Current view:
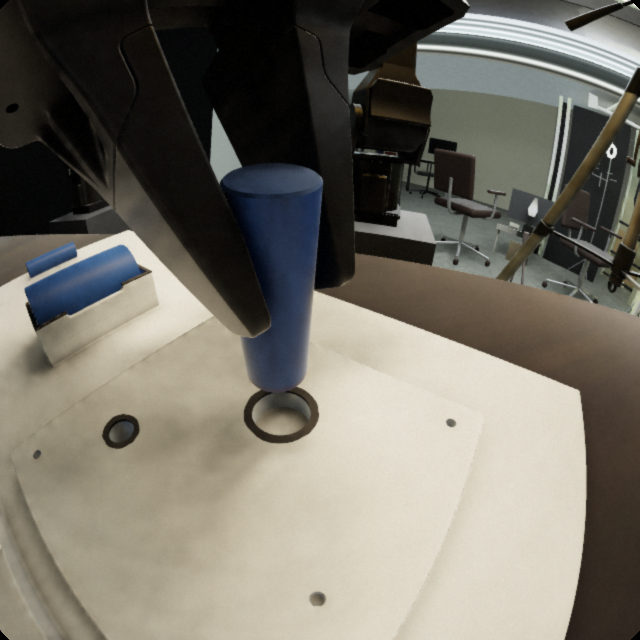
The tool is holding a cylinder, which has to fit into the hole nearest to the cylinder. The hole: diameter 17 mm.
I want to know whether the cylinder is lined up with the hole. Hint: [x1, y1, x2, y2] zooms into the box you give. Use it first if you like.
[50, 180, 420, 550]
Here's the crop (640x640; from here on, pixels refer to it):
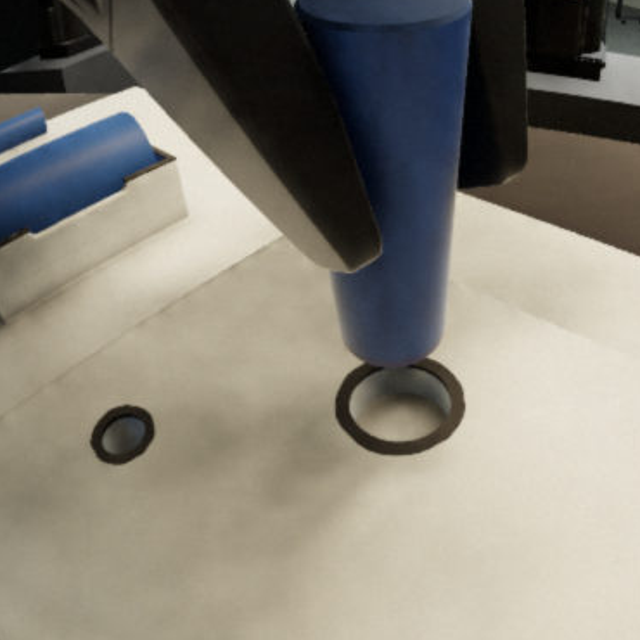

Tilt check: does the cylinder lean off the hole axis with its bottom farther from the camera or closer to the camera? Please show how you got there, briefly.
If it were straight, the cylinder would be seen about 48° from end-on
It's seen about 36° from end-on
Its rear end leans 48 - 36 = 12° closer to the camera, so its bottom points farther from the camera
Answer: farther

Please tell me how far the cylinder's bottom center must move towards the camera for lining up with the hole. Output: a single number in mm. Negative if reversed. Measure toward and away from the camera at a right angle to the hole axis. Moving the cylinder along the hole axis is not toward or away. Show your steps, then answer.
Bottom at (391, 323), hole at (399, 400)
Gap along the axis ≈ 15.8 mm
Pushed straight in, it lands at (396, 392)
Its miss has a component of 8.1 px farther from the camera
Scale that way ≈ 4.5 px/mm
Offset = 8.1 / 4.5 = 1.8 mm
Answer: 1.8

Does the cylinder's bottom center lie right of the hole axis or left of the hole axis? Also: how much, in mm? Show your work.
Bottom at (391, 323), hole at (399, 400)
Gap along the axis ≈ 15.8 mm
Pushed straight in, it lands at (396, 392)
Its miss has a component of 2.8 px left
Scale that way ≈ 5.93 px/mm
Offset = 2.8 / 5.93 = 0.5 mm
Answer: left, 0.5 mm

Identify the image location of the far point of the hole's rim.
(397, 363)

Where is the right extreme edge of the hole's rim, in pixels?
(451, 396)

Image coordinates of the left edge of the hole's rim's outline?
(348, 402)

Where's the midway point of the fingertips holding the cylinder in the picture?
(430, 213)

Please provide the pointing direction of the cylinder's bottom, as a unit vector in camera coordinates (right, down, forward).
[-0.08, 0.70, 0.71]

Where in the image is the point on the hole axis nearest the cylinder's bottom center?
(395, 331)

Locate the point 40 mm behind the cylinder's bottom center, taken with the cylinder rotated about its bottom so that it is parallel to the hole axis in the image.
(382, 52)
